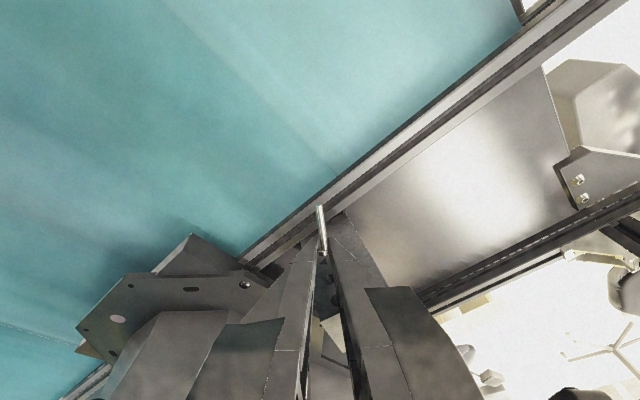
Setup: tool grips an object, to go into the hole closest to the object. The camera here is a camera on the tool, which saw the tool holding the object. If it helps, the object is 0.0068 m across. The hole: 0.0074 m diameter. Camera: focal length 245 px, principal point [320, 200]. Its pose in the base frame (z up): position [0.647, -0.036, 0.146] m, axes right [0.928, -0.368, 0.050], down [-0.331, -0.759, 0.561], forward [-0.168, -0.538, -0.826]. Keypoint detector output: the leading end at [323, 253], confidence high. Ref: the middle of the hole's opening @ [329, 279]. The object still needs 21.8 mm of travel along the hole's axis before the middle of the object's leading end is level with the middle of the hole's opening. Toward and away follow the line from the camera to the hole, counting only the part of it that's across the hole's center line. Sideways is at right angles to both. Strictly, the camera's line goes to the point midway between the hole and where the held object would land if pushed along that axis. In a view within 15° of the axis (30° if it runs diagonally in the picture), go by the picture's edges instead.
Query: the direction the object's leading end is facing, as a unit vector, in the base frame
[-0.23, -0.91, 0.34]
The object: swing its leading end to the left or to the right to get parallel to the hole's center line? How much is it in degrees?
19° right
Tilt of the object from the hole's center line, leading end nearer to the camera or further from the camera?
Nearer
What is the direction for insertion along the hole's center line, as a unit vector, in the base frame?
[0.00, -1.00, 0.00]
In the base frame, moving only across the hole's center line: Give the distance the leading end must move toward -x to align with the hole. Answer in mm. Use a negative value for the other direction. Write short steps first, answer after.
Move to the right ≈ -4.3 mm, along [0.94, 0.00, -0.33]
Move further from the camera ≈ 1.0 mm, along [-0.33, 0.00, -0.94]
x: -4.3 × 0.94 + 1.0 × -0.33 = -4.4 mm
=> 4.4
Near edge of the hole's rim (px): [332, 283]
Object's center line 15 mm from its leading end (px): [319, 228]
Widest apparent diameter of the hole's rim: 12 px
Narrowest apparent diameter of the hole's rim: 10 px
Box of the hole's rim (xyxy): [324, 274, 335, 284]
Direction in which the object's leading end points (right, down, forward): [0.14, 0.96, 0.25]
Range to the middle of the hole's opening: 15.5 cm
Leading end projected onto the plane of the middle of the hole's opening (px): [336, 276]
